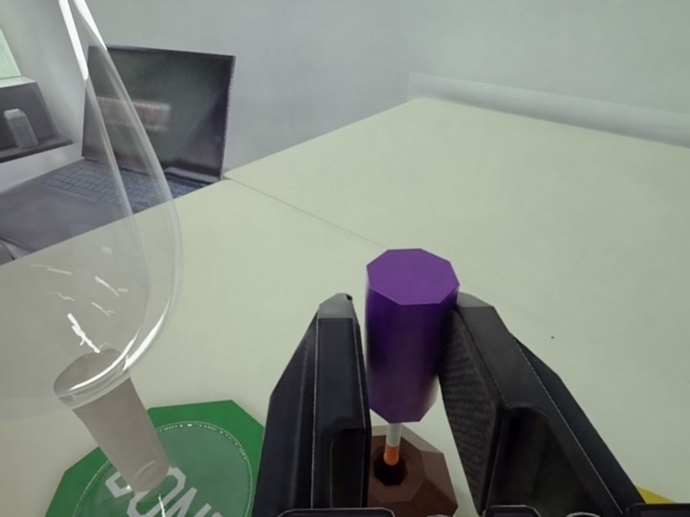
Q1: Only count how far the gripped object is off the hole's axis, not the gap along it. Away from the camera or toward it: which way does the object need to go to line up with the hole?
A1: away
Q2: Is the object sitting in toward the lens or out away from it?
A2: in
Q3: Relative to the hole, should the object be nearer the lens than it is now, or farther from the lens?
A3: Farther
